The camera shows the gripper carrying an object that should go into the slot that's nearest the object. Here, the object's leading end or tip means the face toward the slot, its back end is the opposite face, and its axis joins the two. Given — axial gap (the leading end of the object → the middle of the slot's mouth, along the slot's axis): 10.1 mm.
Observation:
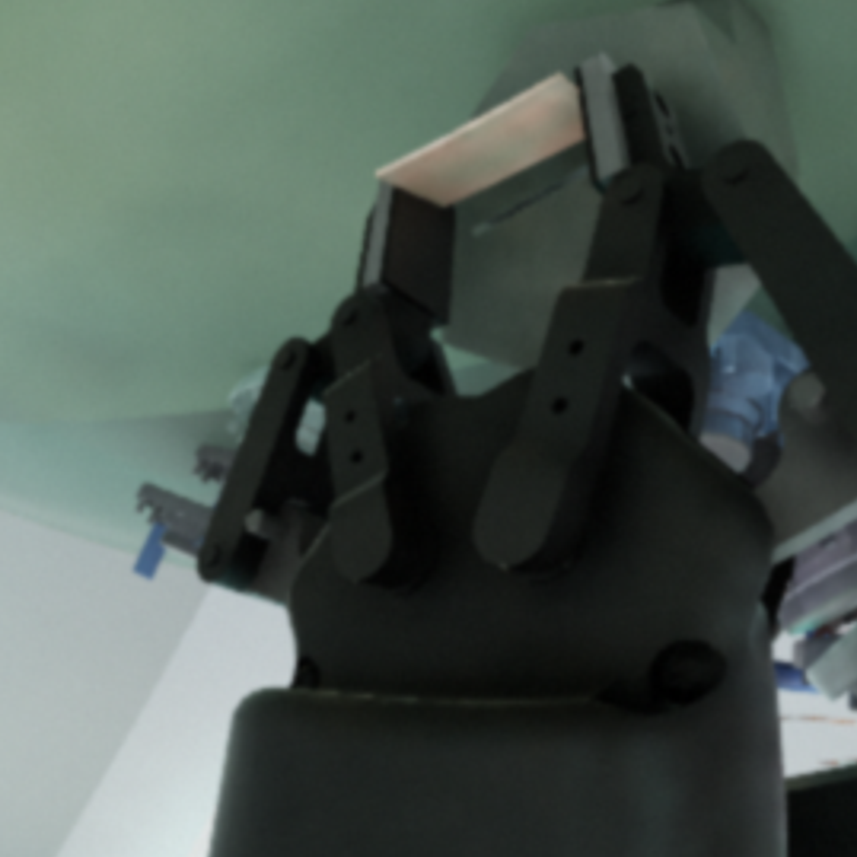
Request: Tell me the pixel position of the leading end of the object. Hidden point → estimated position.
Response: (524, 167)

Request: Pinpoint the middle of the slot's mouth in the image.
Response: (563, 182)

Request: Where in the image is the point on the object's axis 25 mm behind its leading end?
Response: (460, 132)

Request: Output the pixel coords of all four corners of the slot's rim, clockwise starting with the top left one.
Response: (485, 222), (649, 126), (652, 135), (486, 229)

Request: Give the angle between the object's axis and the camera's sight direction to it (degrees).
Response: 39.1°

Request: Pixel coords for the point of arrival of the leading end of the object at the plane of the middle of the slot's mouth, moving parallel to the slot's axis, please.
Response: (551, 179)

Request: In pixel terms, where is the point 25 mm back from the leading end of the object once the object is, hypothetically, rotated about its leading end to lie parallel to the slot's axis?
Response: (450, 130)

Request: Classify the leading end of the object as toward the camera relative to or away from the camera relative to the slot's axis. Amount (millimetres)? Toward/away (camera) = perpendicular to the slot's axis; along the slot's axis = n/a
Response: away, 4.2 mm

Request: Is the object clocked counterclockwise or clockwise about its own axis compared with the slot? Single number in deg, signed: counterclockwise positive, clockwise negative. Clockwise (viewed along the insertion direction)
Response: -0.6

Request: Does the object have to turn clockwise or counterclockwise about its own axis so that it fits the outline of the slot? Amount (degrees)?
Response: counterclockwise, 0.6°

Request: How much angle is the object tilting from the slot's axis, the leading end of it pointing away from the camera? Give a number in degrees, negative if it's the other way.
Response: 7.5
